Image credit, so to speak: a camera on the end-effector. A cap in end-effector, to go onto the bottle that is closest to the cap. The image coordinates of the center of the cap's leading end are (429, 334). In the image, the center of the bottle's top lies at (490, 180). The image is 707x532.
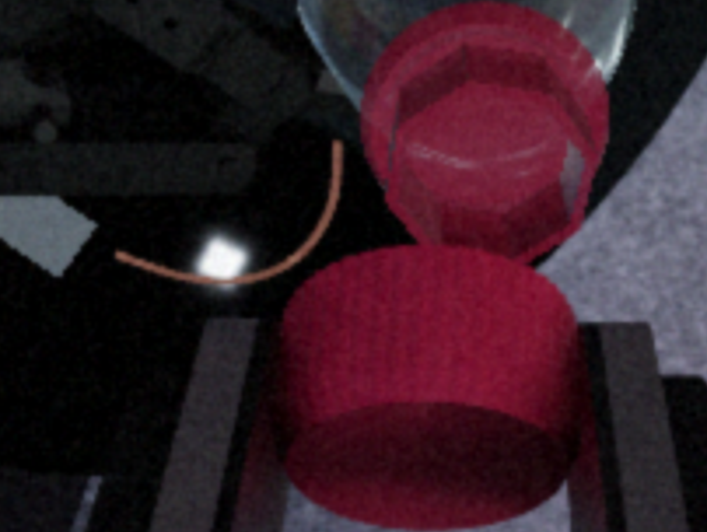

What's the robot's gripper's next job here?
Tilt the cap's back end 22 degrees toward the viewer, pivoting on its leading end. Shift the cap 7 mm to the right and 7 mm toward the viewer. Then slide it straight on.
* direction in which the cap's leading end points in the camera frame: [0.05, -0.75, 0.66]
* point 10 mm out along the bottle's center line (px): (493, 222)
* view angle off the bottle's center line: 27 degrees
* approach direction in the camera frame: [0.05, -0.44, 0.90]
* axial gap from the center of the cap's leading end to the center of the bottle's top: 21 mm
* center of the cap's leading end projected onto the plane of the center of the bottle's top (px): (430, 233)
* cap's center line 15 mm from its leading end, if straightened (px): (427, 423)
